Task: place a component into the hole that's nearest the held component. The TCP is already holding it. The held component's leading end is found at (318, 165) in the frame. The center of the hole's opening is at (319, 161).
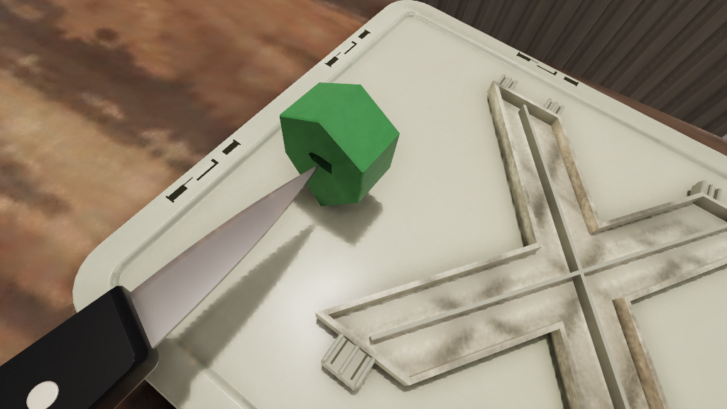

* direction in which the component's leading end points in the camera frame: [0.61, -0.63, 0.49]

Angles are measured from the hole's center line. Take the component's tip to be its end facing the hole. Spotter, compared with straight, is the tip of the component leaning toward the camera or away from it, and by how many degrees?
Away from the camera, 3°

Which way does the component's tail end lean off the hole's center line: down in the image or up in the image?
up

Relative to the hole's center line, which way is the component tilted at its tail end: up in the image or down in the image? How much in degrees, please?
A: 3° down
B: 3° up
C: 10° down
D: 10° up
B
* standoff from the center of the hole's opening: 1 mm
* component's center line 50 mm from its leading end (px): (200, 266)
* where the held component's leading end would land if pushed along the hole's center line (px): (320, 163)
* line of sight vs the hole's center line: 64°

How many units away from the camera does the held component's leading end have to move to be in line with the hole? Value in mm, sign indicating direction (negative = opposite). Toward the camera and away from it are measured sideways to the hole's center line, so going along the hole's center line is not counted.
-1
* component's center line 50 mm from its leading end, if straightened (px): (207, 273)
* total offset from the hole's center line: 1 mm
